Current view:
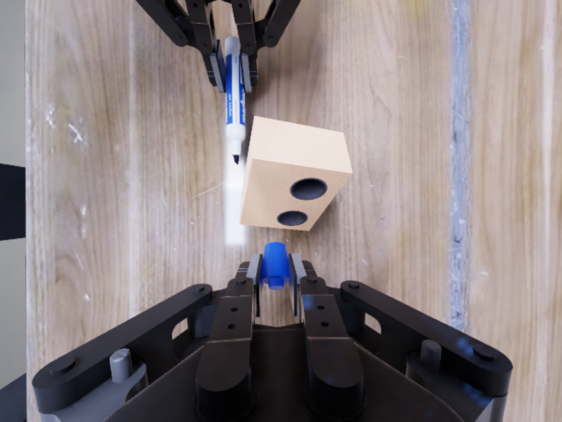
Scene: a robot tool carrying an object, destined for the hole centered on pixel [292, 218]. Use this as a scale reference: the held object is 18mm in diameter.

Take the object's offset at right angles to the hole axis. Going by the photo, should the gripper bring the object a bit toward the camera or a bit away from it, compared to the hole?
A bit away from the camera, 7 mm.
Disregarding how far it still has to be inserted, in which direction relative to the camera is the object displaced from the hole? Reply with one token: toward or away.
toward
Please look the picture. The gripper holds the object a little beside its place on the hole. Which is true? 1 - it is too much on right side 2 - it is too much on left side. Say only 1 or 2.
2
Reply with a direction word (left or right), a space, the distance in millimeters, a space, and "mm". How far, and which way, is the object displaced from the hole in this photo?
left 13 mm
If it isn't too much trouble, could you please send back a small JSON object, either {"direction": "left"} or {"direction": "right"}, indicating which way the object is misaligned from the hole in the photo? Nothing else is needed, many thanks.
{"direction": "left"}
